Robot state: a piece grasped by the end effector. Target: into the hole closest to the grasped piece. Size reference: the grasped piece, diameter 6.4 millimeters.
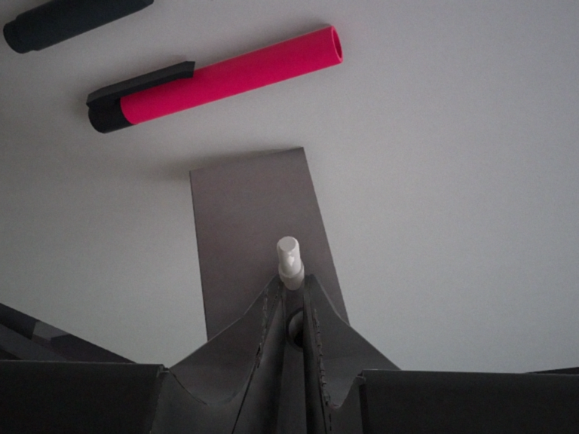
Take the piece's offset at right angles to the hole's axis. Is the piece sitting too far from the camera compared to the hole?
Yes

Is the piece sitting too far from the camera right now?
Yes

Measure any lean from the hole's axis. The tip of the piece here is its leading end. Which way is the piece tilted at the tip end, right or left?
Left

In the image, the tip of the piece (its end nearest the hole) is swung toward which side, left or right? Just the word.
left

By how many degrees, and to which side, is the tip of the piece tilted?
2° to the left

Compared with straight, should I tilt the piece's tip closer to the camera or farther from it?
Closer to the camera.

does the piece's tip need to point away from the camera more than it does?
no

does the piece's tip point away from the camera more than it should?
yes

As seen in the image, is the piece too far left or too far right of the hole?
Too far left
